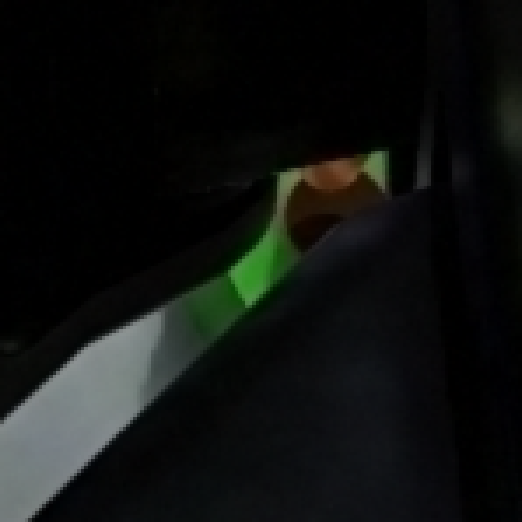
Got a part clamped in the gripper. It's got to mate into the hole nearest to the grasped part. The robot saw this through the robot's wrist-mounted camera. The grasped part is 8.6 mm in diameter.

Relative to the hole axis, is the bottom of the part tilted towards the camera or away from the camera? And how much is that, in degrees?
Unclear from this view: somewhere between 20.0° towards and 16.0° away. A closer look or another angle would help.
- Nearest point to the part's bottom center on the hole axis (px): (342, 201)
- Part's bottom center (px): (328, 157)

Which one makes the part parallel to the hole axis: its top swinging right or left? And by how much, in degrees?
Can't tell exactly from this view: probably between 21.0° left and 16.0° right. A closer look or another angle would help.
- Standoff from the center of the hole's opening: 6.2 mm

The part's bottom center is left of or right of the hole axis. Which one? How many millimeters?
Left, 2.8 mm

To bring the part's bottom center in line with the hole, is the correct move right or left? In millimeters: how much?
Right, 2.8 mm
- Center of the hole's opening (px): (338, 217)
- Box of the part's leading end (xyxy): [294, 123, 362, 191]
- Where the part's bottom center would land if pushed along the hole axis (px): (325, 174)
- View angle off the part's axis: 12.1°

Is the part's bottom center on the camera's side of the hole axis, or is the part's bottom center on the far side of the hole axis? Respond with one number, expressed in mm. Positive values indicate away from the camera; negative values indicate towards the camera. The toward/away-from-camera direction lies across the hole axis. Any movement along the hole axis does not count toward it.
5.3

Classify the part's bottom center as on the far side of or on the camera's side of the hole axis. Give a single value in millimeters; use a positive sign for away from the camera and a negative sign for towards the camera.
5.3
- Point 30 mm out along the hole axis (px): (356, 133)
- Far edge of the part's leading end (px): (335, 124)
